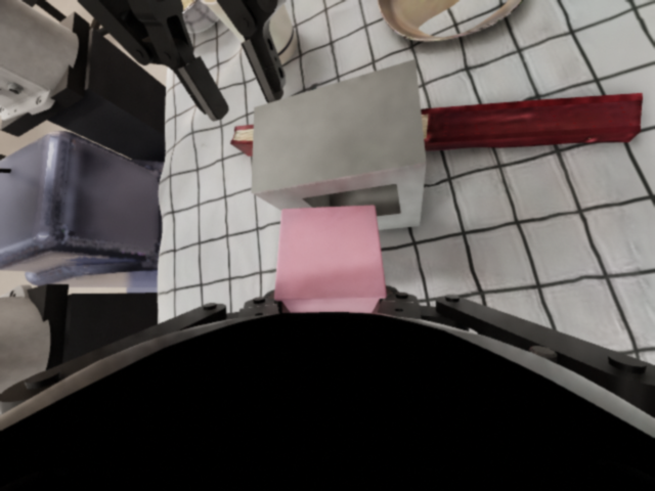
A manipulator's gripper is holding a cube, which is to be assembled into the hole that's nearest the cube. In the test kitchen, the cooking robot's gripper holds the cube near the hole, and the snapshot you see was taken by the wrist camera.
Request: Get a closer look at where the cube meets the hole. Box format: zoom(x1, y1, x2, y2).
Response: zoom(210, 90, 490, 370)
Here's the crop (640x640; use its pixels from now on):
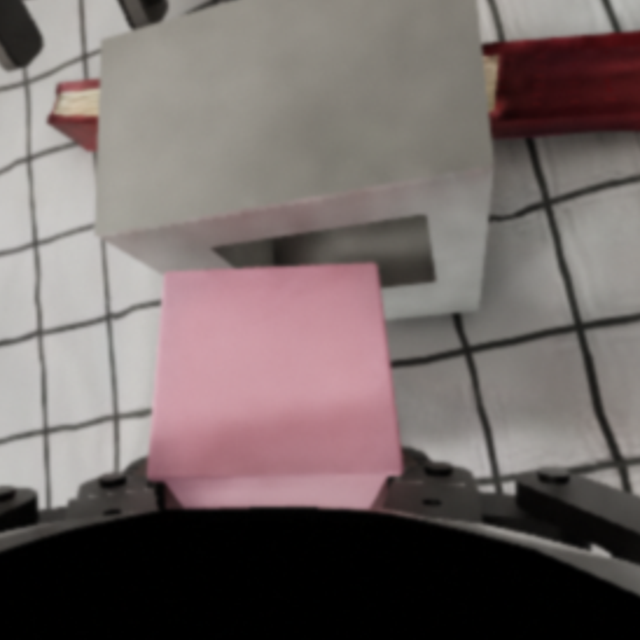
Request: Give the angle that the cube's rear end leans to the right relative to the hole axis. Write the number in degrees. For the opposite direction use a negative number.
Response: 1
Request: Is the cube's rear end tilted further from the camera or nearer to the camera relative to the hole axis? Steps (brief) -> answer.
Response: If it were straight, the cube would be seen about 76° from end-on
It's seen about 58° from end-on
Its rear end leans 76 - 58 = 18° nearer to the camera, so its leading end points further from the camera
=> Nearer
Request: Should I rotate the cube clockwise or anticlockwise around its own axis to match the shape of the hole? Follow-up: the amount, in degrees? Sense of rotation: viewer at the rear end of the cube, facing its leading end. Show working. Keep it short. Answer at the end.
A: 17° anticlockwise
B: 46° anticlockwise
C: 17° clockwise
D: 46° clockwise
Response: Across its leading end, its midline runs from (181, 323) to (365, 316)
Matched to the hole, that would run from (189, 336) to (364, 302)
So it's rolled about 17° clockwise
=> A
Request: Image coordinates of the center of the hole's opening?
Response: (334, 266)
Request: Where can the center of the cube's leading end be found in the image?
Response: (273, 320)
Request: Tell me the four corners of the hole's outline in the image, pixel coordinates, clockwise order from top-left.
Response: (208, 247), (426, 213), (437, 281), (274, 300)
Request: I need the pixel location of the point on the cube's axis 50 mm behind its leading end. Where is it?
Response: (277, 503)
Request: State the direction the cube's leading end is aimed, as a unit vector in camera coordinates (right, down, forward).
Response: [-0.02, -0.88, 0.47]
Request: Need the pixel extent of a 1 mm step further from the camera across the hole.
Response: 1.2
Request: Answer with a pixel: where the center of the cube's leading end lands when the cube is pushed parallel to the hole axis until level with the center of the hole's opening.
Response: (271, 267)
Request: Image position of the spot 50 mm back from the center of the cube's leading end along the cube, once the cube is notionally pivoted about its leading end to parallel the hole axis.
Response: (277, 508)
